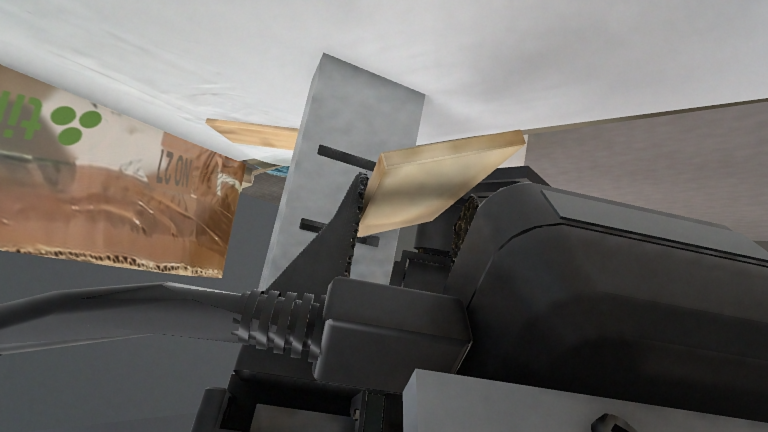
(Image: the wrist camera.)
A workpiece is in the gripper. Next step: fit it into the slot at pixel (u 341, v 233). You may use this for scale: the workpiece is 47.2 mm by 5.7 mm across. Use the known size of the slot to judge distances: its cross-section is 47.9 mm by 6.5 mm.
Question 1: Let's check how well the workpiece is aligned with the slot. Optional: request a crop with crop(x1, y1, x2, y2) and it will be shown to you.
crop(240, 42, 630, 432)
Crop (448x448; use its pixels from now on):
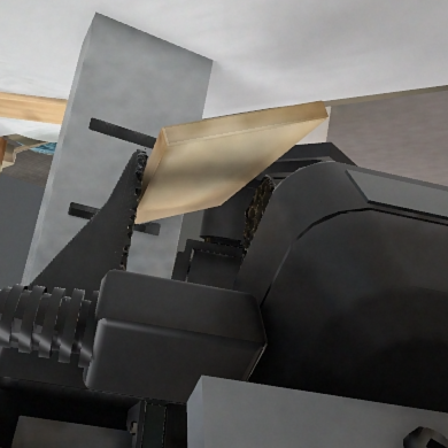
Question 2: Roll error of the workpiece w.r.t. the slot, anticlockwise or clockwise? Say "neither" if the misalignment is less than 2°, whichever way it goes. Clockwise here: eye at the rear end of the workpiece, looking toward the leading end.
Anticlockwise
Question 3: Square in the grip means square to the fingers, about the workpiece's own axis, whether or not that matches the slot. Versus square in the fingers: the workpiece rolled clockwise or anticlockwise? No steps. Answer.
Anticlockwise
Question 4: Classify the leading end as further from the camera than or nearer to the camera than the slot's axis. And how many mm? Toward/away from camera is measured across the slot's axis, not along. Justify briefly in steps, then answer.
Leading end at (174, 209), slot at (116, 219)
Gap along the axis ≈ 18.0 mm
Pushed straight in, it lands at (161, 212)
Its miss has a component of 45.7 px further from the camera
Scale that way ≈ 1.85 px/mm
Offset = 45.7 / 1.85 = 24.7 mm
Answer: 24.7 mm further
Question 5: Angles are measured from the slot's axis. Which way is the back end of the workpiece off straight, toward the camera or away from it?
Toward the camera, by 9°.
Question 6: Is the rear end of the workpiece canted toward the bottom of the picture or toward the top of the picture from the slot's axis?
Up
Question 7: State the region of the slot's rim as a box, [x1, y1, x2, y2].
[67, 201, 161, 236]
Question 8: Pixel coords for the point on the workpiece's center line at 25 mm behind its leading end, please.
(186, 196)
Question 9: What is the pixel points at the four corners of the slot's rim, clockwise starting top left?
(70, 201), (161, 224), (158, 236), (67, 214)
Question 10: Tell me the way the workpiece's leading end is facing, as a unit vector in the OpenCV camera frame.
[-0.18, 0.26, 0.95]
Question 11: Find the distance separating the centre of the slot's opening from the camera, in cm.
21.3 cm
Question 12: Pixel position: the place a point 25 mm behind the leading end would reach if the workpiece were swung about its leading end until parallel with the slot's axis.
(197, 205)
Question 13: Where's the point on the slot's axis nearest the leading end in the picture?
(126, 217)
